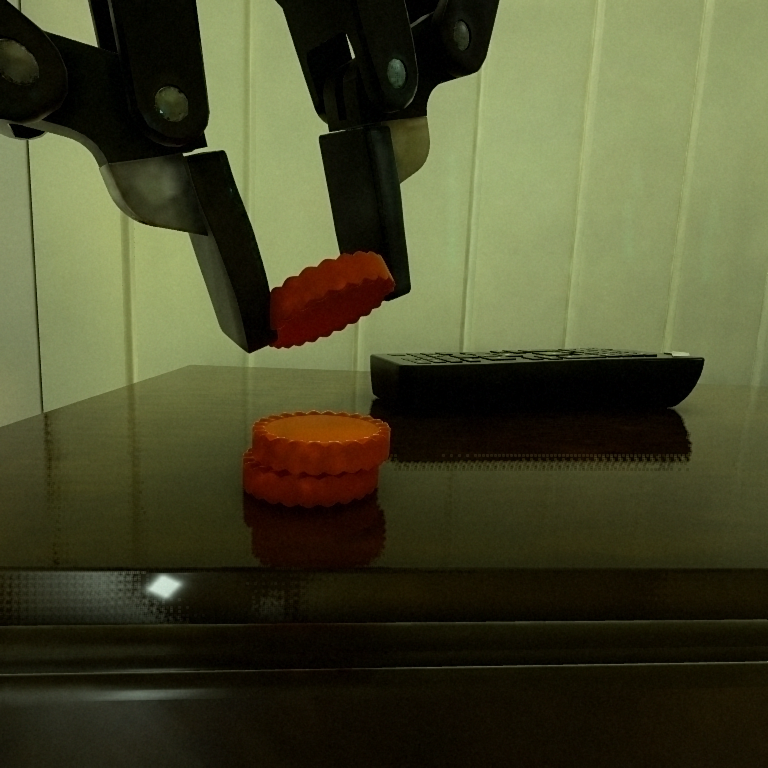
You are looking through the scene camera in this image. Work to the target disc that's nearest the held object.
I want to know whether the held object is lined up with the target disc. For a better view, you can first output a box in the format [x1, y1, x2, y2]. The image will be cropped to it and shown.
[190, 200, 470, 480]
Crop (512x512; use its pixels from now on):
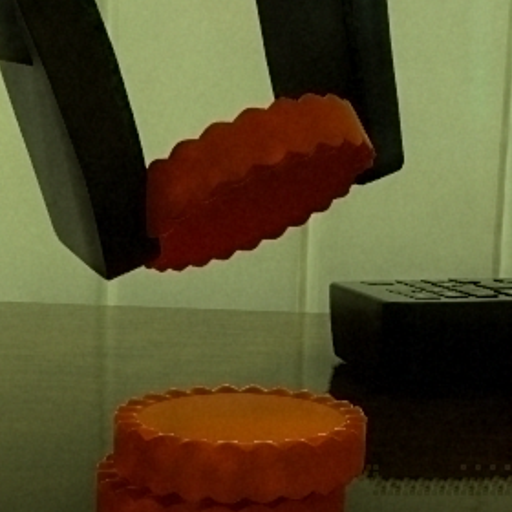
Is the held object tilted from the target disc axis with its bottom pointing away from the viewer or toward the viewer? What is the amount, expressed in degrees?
Toward, 18°
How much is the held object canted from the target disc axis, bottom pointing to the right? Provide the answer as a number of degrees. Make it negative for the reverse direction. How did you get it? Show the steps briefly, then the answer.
Bottom at (262, 213)
10 mm back along its center line: (227, 143)
If it were straight, that would be at (264, 131)
The difference has a component of 36.9 px to the left
At about 8.15 px/mm, that's 36.9 / 8.15 = 4.5 mm
Its upper end leans asin(4.5 / 10) = 27° that way, so its bottom points to the right
So: 27
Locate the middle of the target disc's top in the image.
(242, 410)
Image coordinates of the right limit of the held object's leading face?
(375, 164)
